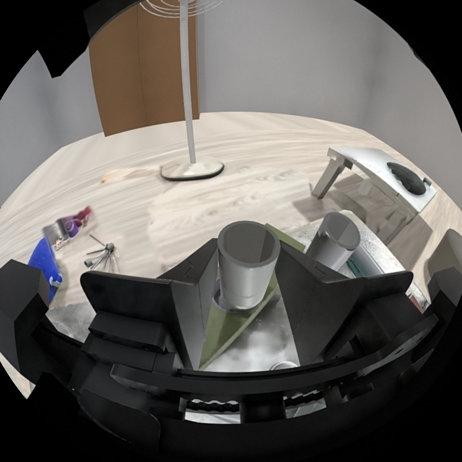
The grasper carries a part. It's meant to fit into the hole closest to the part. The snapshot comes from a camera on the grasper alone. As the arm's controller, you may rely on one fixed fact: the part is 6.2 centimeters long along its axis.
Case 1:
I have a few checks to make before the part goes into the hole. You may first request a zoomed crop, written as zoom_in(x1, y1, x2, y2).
zoom_in(190, 230, 330, 370)
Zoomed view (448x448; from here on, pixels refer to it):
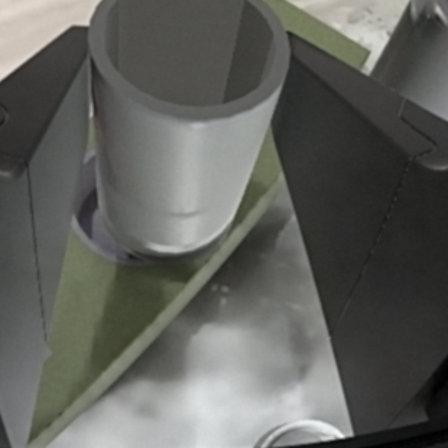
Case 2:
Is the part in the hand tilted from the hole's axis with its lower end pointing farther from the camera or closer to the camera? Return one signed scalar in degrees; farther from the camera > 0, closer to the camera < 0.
-2
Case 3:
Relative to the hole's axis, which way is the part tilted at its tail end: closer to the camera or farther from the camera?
farther
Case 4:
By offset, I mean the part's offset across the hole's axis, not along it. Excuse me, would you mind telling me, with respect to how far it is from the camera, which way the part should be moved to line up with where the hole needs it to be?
Farther from the camera
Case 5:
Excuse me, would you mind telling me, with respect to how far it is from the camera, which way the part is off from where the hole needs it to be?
Too near the camera
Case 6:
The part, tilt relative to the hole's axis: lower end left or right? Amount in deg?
0 degrees
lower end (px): (166, 203)
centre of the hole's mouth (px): (137, 198)
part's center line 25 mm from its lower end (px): (173, 152)
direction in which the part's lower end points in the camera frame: [-0.02, 0.71, 0.70]
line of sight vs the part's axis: 26 degrees
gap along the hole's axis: 10.4 mm
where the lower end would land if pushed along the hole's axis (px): (163, 218)
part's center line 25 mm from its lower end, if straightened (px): (172, 156)
